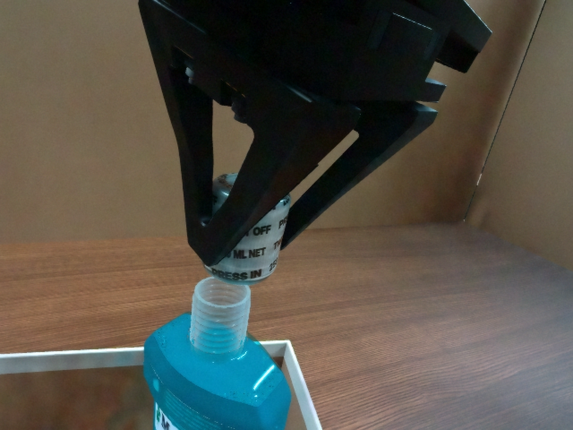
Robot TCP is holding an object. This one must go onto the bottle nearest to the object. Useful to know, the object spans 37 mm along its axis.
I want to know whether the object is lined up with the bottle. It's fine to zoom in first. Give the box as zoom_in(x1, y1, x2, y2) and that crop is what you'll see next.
zoom_in(140, 200, 290, 350)
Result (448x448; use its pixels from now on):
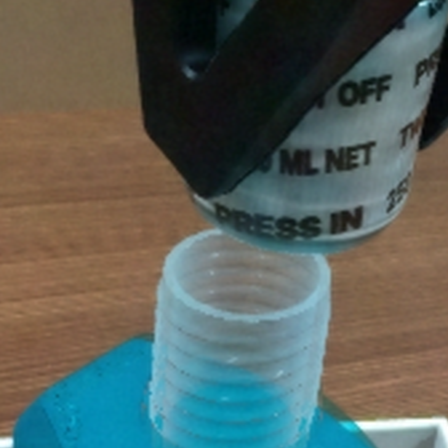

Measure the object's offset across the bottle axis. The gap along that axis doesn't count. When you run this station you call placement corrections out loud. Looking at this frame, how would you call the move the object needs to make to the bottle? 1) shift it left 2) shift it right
1

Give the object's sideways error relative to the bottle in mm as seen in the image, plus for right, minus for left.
+4.6 mm

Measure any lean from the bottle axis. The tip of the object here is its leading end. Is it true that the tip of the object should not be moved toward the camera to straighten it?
No

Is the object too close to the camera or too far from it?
Too far

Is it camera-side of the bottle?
No.

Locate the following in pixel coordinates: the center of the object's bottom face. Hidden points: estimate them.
(290, 192)

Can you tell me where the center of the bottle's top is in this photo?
(248, 270)

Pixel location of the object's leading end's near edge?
(284, 258)

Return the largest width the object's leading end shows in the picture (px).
217 px

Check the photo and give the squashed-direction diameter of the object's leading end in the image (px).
119 px

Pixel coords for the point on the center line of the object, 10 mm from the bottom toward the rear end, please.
(302, 132)

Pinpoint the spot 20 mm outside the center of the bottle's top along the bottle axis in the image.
(262, 145)

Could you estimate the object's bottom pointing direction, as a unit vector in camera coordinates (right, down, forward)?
[-0.23, 0.89, 0.39]

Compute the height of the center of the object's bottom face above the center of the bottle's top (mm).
10.5 mm

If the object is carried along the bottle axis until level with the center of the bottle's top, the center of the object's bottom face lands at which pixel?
(283, 254)
